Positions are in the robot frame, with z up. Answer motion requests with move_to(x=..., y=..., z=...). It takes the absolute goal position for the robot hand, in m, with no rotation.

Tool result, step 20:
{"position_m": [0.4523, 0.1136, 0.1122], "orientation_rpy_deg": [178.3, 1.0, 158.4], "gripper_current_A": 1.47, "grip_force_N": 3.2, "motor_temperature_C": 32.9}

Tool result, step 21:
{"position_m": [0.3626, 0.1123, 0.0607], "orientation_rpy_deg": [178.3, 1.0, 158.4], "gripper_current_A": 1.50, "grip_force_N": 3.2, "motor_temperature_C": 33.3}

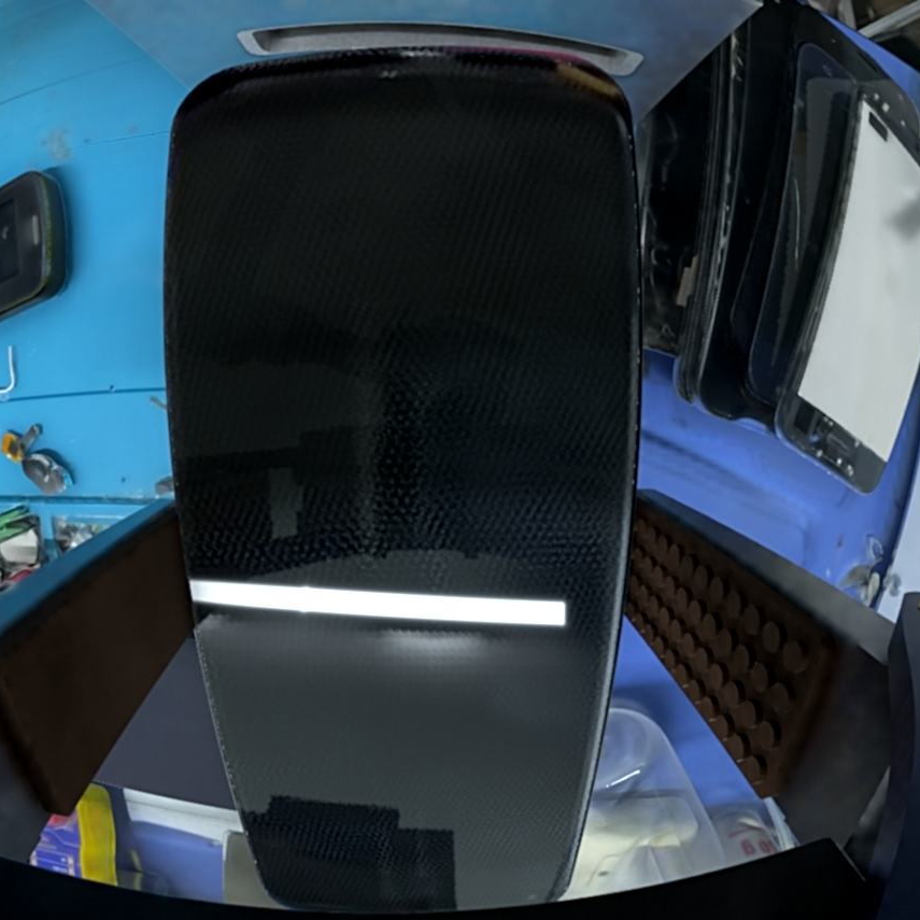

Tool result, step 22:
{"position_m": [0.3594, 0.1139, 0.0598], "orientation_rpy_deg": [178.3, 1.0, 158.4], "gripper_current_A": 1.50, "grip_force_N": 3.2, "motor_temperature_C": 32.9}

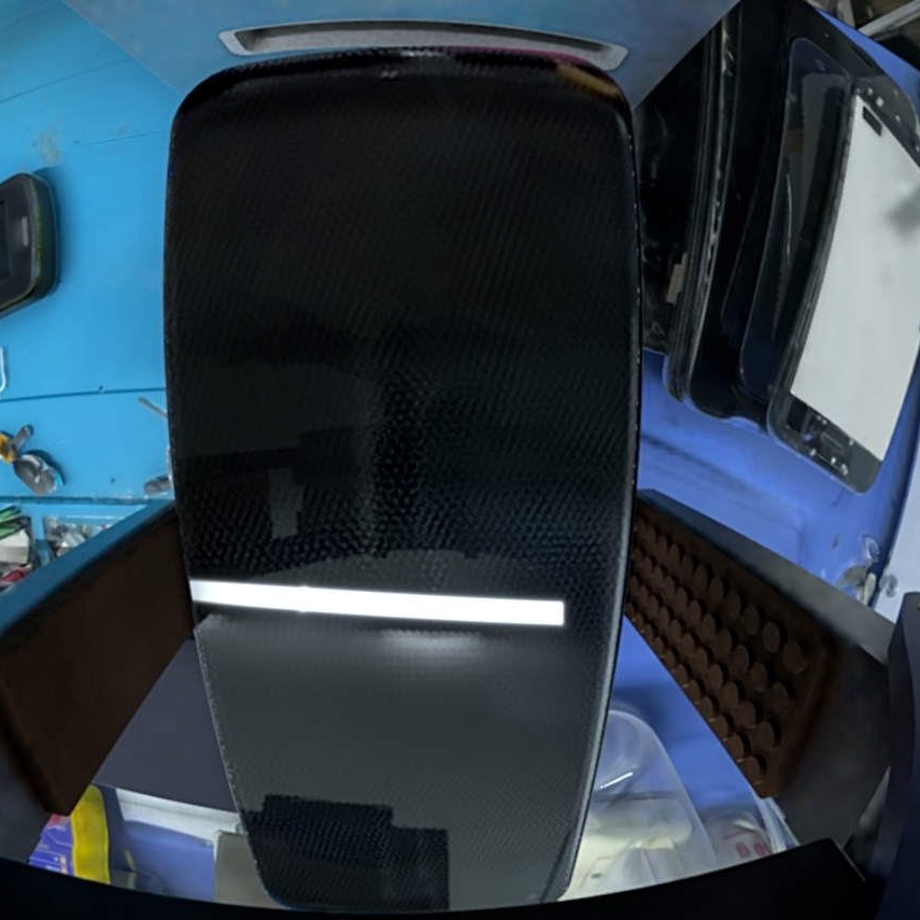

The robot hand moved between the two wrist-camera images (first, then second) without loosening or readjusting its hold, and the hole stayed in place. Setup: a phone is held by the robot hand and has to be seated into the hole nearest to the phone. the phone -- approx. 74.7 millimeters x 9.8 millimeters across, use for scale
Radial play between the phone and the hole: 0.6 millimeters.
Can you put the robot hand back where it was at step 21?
move_to(x=0.3626, y=0.1123, z=0.0607)

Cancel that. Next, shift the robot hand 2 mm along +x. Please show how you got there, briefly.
Now at [0.3594, 0.1139, 0.0598]
Move by [0.0020, 0.0000, 0.0000]
x: 0.3594 + 0.0020 = 0.3614
y: 0.1139 + 0.0000 = 0.1139
z: 0.0598 + 0.0000 = 0.0598
Final answer: move_to(x=0.3614, y=0.1139, z=0.0598)
